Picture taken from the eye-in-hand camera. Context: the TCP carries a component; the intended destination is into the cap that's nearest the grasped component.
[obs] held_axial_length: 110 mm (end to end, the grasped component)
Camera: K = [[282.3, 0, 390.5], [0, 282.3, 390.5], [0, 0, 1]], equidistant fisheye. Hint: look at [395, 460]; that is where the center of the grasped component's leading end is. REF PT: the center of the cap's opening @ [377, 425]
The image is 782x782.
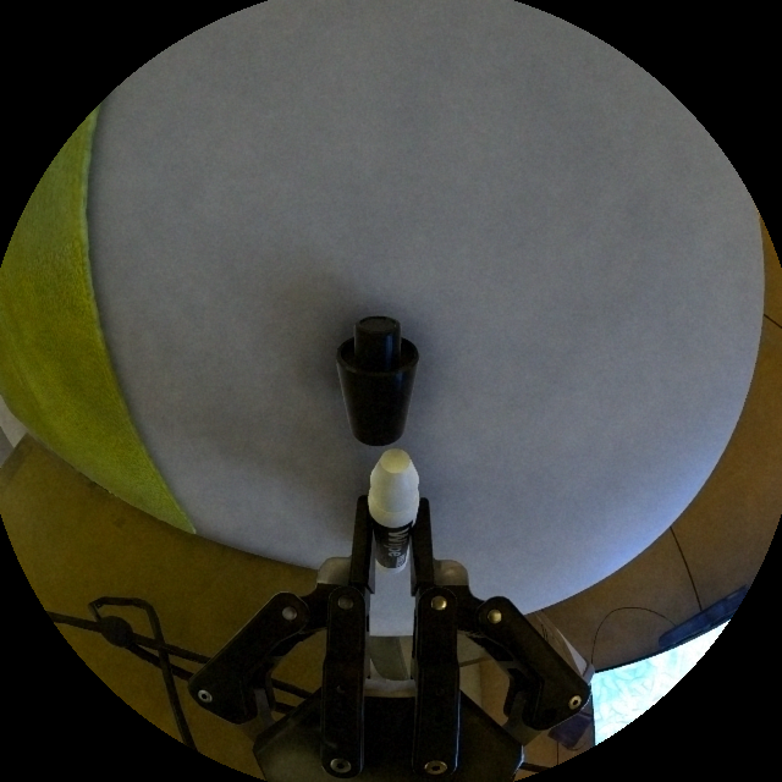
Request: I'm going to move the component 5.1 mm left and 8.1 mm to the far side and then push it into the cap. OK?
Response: No. Tilt the component's back end 4° to the near side, pivoting on its leading end. Then make that move, and slide it straight in.
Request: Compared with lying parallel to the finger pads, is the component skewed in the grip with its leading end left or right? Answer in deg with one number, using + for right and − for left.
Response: 0
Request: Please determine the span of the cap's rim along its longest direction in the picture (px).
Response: 53
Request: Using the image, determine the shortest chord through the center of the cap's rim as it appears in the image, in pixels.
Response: 37
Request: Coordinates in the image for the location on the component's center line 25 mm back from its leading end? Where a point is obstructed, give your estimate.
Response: [393, 500]
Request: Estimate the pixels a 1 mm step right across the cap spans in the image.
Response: 3.6
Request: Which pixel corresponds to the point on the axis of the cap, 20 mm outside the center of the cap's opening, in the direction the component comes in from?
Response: [377, 468]
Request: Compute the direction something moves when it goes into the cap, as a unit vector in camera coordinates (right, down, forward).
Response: [0.03, -0.79, -0.61]
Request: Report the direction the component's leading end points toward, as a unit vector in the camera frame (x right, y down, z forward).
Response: [0.01, -0.75, -0.67]
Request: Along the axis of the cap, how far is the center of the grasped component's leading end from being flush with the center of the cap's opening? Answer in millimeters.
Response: 5.0 mm
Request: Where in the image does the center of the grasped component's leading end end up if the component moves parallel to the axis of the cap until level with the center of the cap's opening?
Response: [396, 448]
